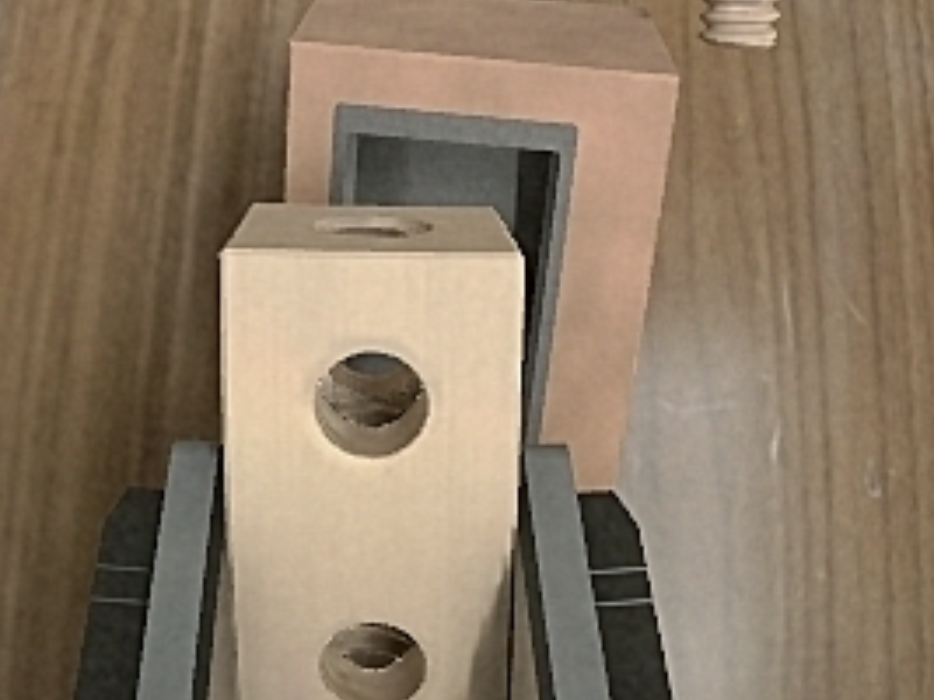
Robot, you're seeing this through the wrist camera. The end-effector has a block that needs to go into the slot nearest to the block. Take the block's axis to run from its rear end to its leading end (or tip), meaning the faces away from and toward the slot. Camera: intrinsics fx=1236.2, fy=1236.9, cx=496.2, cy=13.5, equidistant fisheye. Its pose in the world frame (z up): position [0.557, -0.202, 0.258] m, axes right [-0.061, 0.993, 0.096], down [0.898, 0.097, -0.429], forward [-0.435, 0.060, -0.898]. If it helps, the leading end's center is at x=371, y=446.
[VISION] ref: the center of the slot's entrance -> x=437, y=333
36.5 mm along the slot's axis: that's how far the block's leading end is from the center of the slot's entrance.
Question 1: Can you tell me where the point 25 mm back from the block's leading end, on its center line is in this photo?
x=371, y=525
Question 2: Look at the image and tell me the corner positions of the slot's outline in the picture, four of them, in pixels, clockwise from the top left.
x=347, y=132, x=561, y=151, x=517, y=505, x=329, y=488
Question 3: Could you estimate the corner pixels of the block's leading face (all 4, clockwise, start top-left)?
x=249, y=202, x=496, y=206, x=485, y=656, x=260, y=654
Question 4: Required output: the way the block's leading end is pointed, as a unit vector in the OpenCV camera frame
[-0.10, 0.00, 1.00]
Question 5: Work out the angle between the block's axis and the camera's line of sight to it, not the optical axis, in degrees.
20 degrees
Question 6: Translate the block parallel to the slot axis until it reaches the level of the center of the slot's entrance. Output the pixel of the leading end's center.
x=393, y=312
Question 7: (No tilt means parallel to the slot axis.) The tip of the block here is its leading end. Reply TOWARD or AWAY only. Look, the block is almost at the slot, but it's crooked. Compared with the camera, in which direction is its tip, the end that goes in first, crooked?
AWAY
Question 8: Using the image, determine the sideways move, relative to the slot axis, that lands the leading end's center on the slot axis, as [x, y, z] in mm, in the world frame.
[2.4, 6.9, -1.6]
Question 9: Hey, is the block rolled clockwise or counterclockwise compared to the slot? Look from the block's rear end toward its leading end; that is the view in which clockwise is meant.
Counterclockwise
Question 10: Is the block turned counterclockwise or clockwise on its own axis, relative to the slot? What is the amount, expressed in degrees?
Counterclockwise, 3 degrees
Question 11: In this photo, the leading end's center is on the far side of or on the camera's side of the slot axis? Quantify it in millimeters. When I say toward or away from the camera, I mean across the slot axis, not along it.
Camera's side, 3 mm
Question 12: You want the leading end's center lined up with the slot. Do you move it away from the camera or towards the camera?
Away
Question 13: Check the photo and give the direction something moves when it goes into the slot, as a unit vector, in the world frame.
[-0.64, 0.04, -0.77]
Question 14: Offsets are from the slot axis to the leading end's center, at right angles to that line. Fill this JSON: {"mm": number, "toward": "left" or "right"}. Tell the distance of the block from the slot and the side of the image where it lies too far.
{"mm": 7, "toward": "left"}
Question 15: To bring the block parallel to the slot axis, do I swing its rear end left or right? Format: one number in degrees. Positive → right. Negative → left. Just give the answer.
-4
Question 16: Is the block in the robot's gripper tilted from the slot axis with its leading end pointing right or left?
Left
